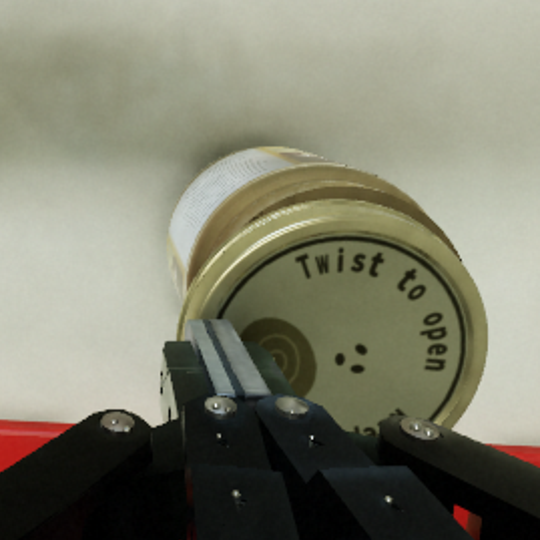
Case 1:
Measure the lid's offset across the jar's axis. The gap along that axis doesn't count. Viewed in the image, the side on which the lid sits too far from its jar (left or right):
Left
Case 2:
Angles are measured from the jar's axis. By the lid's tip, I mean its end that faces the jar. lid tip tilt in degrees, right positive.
-3.5
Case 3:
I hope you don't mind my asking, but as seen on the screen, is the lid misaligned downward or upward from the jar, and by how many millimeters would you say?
Downward, 5 mm
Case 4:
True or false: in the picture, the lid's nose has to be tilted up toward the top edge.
False
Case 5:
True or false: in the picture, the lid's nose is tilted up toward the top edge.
True
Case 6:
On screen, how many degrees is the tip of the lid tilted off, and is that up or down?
5.5°, up
